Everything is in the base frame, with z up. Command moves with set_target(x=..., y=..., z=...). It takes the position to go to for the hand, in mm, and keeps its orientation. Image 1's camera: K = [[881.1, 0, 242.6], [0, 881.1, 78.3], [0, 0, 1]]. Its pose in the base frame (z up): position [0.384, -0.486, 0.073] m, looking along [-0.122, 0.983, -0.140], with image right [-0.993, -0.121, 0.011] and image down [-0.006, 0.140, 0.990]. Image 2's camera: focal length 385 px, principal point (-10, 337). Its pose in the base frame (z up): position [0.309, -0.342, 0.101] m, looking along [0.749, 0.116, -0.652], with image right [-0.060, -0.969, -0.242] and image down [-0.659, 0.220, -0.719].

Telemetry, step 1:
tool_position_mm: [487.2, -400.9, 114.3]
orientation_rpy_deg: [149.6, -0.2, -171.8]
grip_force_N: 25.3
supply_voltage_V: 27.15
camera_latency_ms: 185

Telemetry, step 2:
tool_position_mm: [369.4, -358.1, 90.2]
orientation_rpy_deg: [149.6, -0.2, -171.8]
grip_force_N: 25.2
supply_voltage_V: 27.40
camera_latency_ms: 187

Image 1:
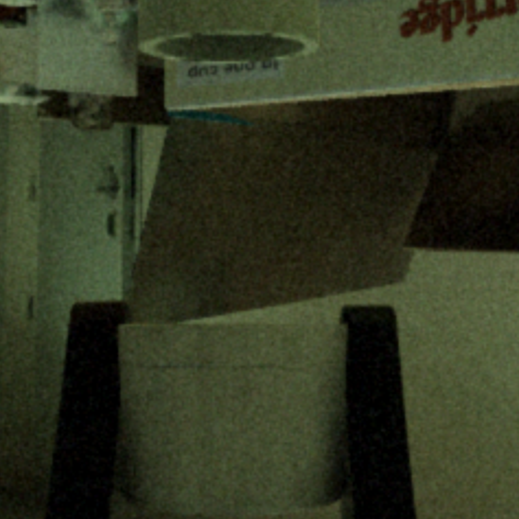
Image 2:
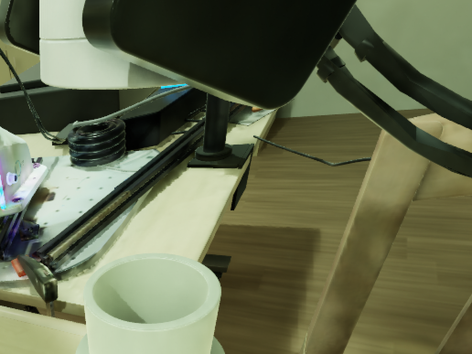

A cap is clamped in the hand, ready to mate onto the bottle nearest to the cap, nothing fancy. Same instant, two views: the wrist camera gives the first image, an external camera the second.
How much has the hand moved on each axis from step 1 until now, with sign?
[-117.8, 42.8, -24.1]

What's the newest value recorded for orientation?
[149.6, -0.2, -171.8]
